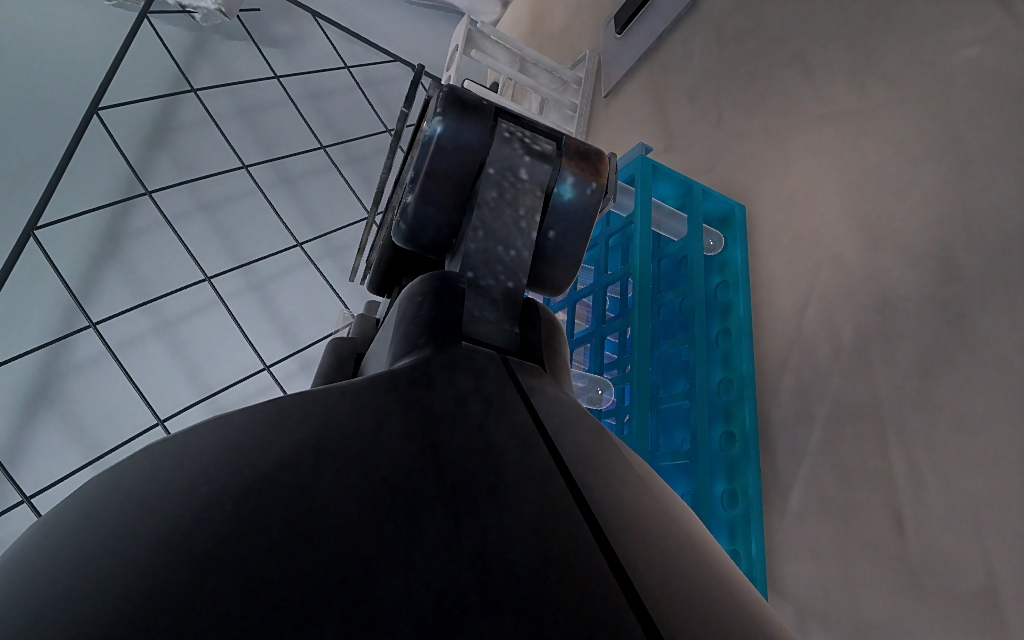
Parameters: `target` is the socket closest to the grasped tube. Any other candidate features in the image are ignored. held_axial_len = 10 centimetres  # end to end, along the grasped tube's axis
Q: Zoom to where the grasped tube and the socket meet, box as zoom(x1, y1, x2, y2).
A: zoom(560, 290, 730, 460)
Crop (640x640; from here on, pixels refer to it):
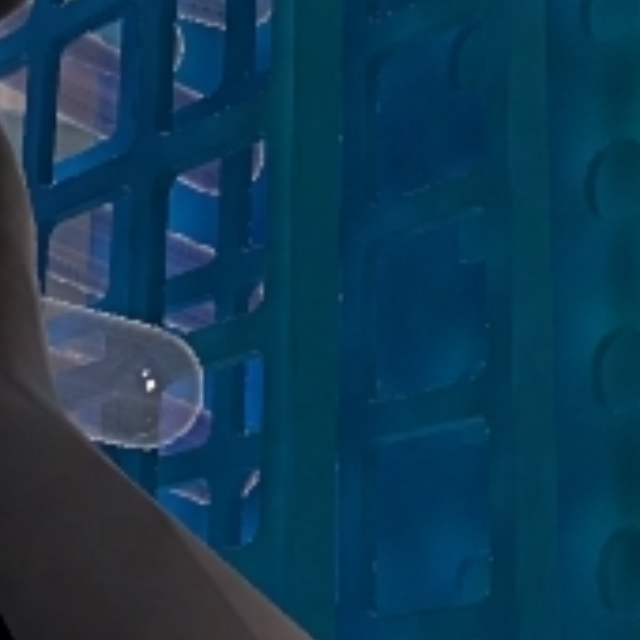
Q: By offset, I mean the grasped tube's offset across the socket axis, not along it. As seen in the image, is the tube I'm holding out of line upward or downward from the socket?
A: upward
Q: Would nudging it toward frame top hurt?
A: Yes
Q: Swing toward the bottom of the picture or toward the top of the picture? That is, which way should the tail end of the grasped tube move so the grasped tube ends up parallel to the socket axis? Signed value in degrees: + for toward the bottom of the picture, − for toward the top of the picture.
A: -1
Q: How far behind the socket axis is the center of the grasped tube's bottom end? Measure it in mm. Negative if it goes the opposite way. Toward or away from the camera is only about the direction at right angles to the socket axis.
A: 0
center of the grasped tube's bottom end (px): (191, 399)
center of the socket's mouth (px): (197, 457)
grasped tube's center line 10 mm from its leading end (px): (106, 378)
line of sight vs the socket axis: 53°
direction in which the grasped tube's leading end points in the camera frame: [0.87, 0.26, 0.42]
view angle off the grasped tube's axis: 54°
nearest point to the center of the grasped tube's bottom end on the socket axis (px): (178, 452)
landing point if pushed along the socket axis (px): (210, 404)
